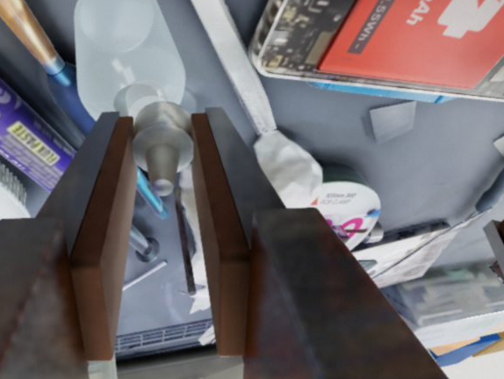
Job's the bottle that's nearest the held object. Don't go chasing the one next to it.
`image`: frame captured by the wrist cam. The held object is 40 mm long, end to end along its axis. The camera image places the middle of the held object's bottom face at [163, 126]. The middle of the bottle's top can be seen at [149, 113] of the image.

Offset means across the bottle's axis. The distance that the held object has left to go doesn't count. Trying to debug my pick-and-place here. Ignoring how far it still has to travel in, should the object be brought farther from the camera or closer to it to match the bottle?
Closer
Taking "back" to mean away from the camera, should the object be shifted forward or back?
forward
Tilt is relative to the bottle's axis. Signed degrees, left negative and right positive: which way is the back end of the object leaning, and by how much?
-10°
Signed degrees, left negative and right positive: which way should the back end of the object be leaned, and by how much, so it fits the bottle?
+10°
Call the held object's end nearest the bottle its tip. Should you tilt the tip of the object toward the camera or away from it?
toward
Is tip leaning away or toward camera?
away
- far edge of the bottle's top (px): [154, 128]
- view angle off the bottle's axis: 40°
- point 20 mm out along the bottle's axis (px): [168, 178]
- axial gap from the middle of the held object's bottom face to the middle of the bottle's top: 5 mm
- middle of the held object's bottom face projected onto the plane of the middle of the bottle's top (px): [159, 113]
